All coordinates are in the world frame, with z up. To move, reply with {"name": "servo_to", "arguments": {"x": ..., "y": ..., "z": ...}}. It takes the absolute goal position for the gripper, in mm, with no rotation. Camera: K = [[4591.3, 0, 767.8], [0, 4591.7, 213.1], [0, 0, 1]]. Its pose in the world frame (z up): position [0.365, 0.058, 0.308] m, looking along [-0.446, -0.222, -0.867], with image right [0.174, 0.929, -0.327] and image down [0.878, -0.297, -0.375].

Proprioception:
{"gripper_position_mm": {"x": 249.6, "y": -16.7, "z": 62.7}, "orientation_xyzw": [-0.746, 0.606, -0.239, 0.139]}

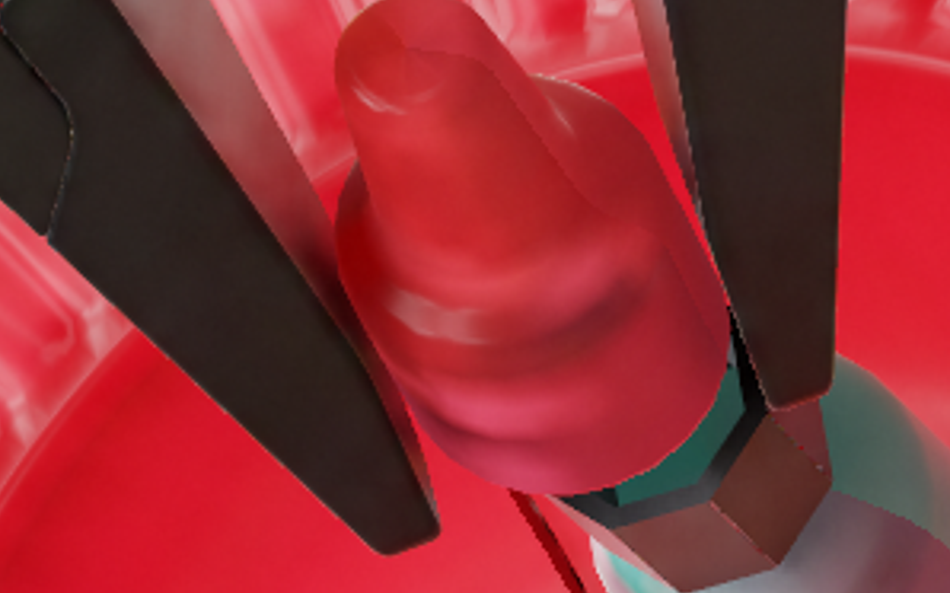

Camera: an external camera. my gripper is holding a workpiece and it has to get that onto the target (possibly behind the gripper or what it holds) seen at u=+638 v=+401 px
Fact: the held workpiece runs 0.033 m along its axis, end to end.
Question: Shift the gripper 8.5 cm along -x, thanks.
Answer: {"name": "servo_to", "arguments": {"x": 164.6, "y": -16.7, "z": 62.7}}
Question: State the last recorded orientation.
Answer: [-0.746, 0.606, -0.239, 0.139]
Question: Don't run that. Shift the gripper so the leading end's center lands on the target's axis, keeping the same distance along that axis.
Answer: {"name": "servo_to", "arguments": {"x": 251.8, "y": -14.4, "z": 62.7}}
